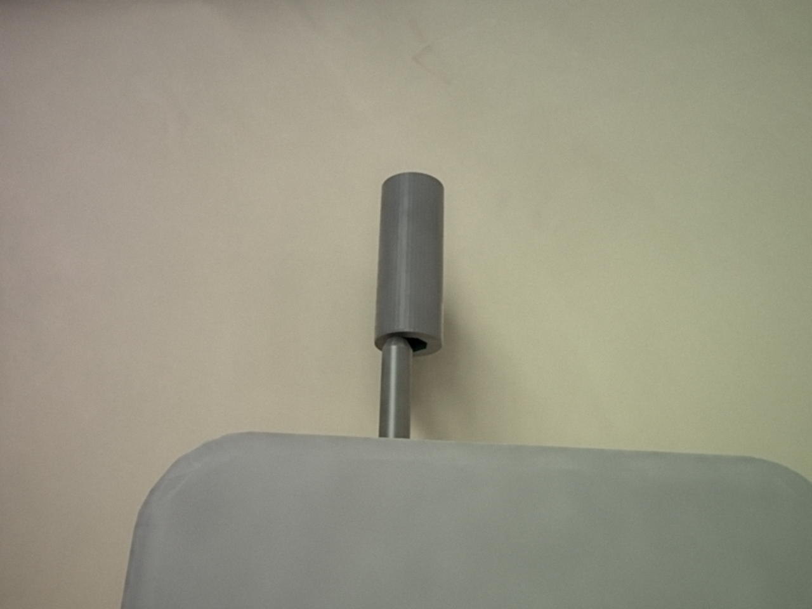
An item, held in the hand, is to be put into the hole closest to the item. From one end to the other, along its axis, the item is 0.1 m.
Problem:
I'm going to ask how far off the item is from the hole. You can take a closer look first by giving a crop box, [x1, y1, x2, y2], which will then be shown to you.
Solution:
[310, 300, 460, 450]
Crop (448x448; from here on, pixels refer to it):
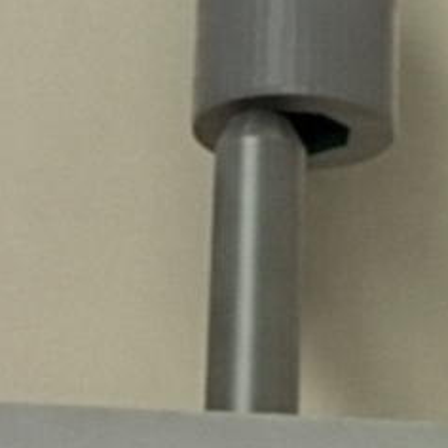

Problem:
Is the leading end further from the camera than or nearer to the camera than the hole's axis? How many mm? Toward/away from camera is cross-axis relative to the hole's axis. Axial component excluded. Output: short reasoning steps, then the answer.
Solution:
Leading end at (260,118), hole at (293,133)
Gap along the axis ≈ 0.3 mm
Pushed straight in, it lands at (260,114)
Its miss has a component of 18.1 px nearer to the camera
Scale that way ≈ 4.79 px/mm
Offset = 18.1 / 4.79 = 3.8 mm
Answer: 3.8 mm nearer

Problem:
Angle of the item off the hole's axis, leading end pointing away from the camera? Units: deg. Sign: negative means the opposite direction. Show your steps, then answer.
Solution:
Leading end at (260,118)
20 mm back along its center line: (252,363)
If it were straight, that would be at (251,363)
The difference has a component of 0.0 px nearer to the camera
At about 3.85 px/mm, that's 0.0 / 3.85 = 0.0 mm
Its tail end leans asin(0.0 / 20) = 0° that way
Answer: 0

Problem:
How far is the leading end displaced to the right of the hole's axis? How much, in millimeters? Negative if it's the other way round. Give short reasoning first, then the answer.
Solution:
Leading end at (260,118), hole at (293,133)
Gap along the axis ≈ 0.3 mm
Pushed straight in, it lands at (260,114)
Its miss has a component of 33.3 px to the left
Scale that way ≈ 12.51 px/mm
Offset = 33.3 / 12.51 = 2.7 mm
Answer: -2.7
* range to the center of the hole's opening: 19.1 cm
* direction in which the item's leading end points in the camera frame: [0.03, -0.90, 0.43]
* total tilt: 0°
